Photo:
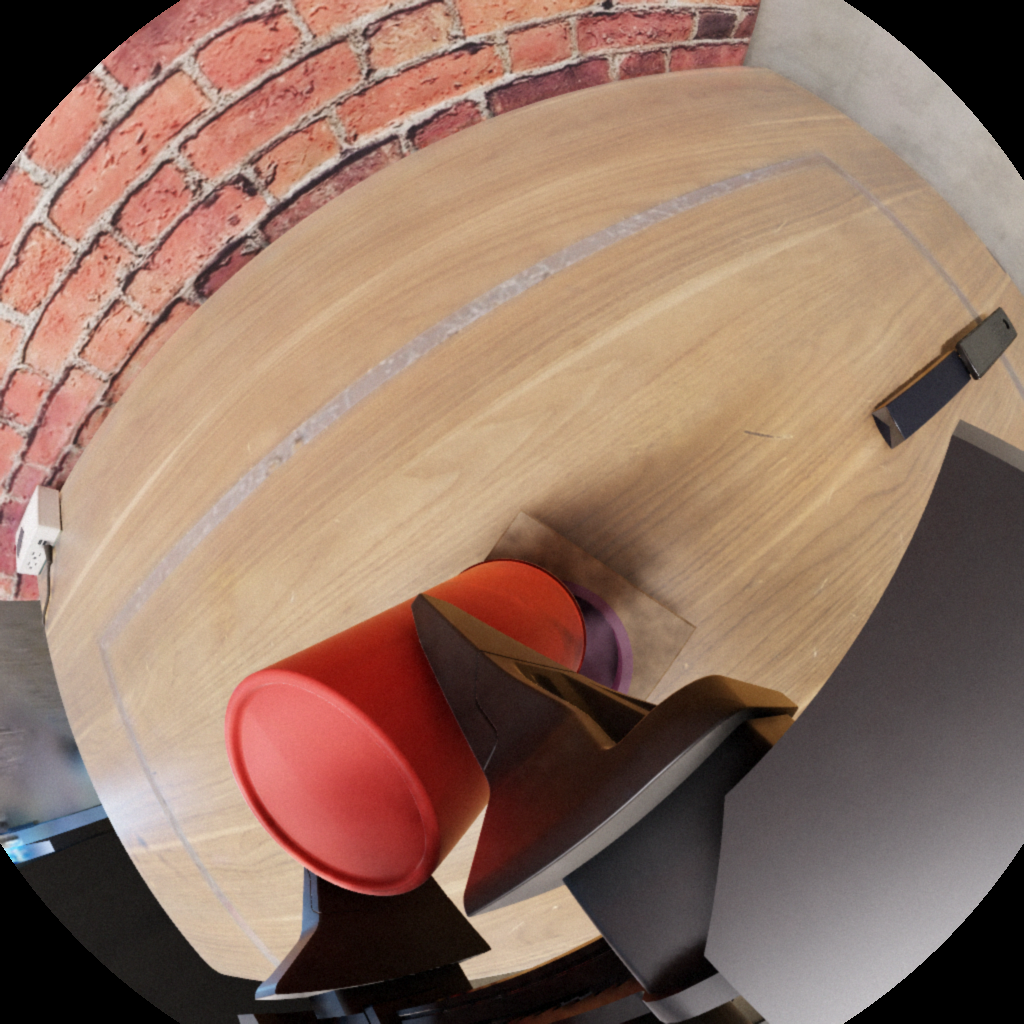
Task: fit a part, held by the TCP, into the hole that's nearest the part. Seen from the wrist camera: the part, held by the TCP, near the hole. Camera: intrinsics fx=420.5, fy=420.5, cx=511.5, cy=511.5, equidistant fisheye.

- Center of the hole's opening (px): (542, 667)
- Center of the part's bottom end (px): (507, 636)
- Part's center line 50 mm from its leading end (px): (470, 669)
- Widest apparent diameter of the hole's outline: 157 px
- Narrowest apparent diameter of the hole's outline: 150 px
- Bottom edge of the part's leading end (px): (509, 708)
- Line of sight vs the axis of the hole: 12 degrees
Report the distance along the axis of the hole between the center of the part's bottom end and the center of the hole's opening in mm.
Can't tell exactly when looking along the axis: about 0 to 19 mm. A side view would settle it.
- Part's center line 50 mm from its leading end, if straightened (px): (484, 654)
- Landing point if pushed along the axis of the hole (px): (511, 633)
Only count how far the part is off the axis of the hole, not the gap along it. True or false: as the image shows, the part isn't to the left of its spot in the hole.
False
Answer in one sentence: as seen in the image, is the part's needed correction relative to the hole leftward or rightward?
Its needed correction is rightward.
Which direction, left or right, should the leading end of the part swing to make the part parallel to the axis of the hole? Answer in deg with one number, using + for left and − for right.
6
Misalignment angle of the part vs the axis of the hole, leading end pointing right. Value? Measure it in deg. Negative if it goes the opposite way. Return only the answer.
6
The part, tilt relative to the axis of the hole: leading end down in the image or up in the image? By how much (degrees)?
Up, 6 degrees
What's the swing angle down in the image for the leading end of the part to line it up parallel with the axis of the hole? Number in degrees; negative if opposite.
6
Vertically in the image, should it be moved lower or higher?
Lower
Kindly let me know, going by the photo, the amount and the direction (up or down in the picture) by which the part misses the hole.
Up, 17.3 mm
